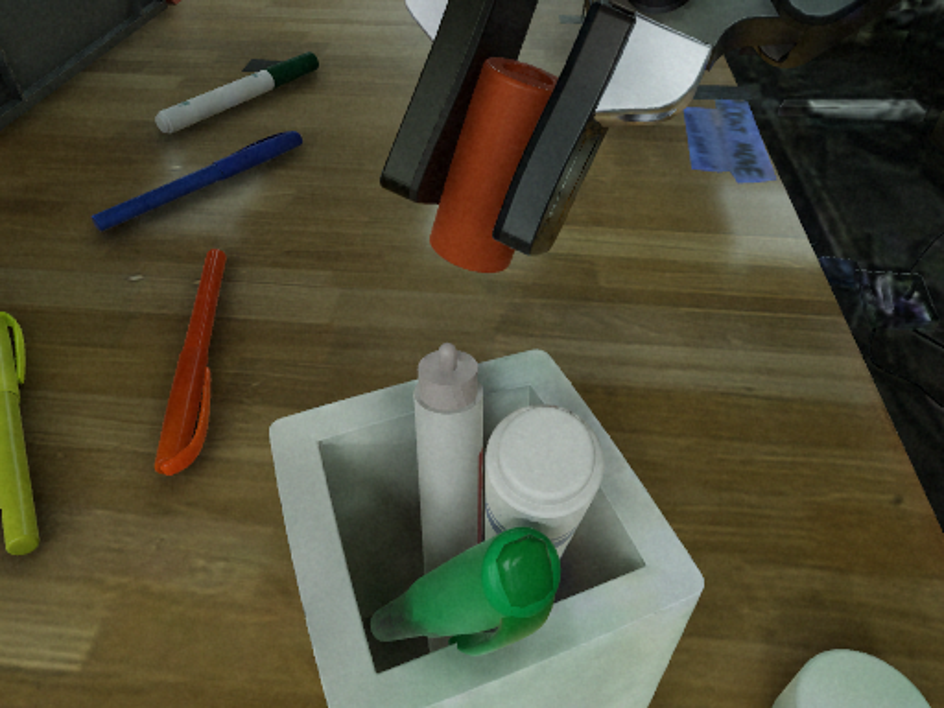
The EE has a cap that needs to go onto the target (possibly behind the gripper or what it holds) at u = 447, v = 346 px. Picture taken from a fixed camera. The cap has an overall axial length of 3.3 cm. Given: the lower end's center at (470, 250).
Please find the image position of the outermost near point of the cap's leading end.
(472, 272)

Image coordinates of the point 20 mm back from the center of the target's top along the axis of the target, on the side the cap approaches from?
(444, 262)

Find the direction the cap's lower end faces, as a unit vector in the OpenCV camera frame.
[-0.29, 0.77, 0.57]

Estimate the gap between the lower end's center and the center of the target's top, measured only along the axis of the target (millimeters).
16.8 mm

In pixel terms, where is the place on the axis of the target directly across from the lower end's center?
(445, 277)

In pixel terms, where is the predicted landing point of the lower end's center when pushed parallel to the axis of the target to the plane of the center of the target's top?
(470, 318)

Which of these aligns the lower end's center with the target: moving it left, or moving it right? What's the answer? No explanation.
left

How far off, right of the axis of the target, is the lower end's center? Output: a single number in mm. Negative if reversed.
4.6

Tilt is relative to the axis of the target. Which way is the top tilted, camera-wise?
Away from the camera.

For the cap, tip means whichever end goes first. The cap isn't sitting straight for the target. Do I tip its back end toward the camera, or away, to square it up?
Toward

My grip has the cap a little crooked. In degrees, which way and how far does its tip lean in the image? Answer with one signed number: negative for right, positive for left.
17°

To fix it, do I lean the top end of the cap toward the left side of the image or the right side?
Left side

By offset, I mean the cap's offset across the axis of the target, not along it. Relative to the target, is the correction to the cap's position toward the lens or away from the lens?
Toward the lens

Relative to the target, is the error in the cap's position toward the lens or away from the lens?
Away from the lens
